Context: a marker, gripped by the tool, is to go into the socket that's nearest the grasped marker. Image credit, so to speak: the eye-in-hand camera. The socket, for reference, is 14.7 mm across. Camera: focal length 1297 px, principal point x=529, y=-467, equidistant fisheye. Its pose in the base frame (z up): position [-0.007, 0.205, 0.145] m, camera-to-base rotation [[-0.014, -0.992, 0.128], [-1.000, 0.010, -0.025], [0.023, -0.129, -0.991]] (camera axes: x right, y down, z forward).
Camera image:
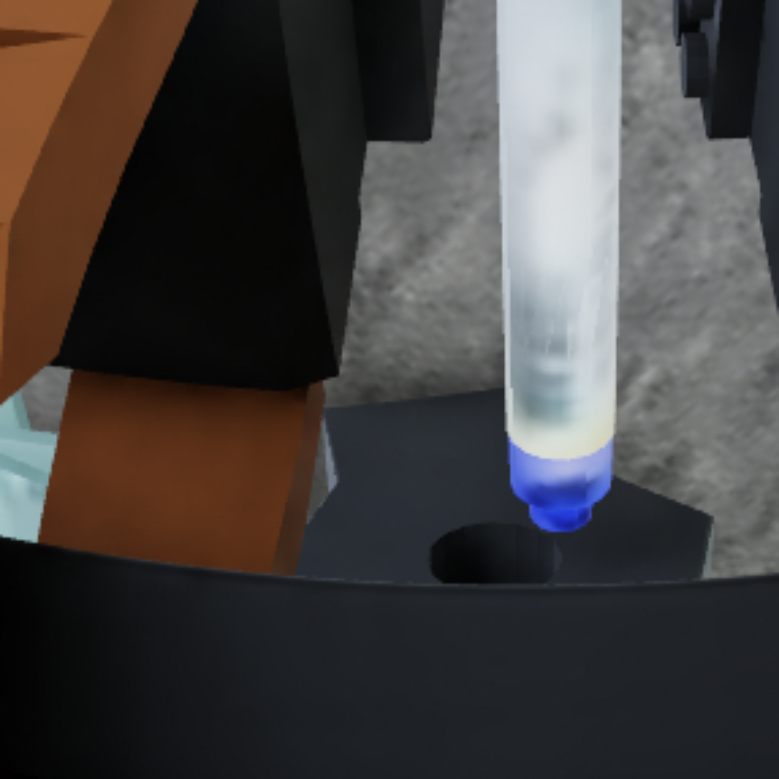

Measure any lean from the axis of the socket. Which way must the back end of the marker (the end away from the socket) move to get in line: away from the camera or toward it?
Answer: Away from the camera
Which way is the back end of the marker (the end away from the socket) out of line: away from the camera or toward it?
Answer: Toward it
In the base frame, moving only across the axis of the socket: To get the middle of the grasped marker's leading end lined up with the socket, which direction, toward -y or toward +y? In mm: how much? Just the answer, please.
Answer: +y, 7.3 mm
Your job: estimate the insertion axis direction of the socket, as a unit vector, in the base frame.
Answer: [-1.00, 0.00, 0.00]
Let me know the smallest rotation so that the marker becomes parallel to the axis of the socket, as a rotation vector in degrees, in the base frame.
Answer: [0, 9, 0]
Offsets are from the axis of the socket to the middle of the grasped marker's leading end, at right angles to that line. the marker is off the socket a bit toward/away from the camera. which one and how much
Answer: toward, 3.1 mm
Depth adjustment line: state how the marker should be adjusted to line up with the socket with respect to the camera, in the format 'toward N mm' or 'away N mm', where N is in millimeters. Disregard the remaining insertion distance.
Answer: away 3.1 mm
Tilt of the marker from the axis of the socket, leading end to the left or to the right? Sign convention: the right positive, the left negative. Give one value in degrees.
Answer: 0
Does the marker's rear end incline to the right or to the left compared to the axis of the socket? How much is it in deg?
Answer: 0°
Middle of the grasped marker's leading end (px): x=561, y=512
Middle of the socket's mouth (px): x=494, y=558
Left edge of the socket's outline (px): x=426, y=557
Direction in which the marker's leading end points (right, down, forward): [0.01, 1.00, 0.02]
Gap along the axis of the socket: 9.0 mm
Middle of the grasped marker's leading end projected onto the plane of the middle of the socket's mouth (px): x=561, y=572
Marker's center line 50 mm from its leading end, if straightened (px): x=557, y=97
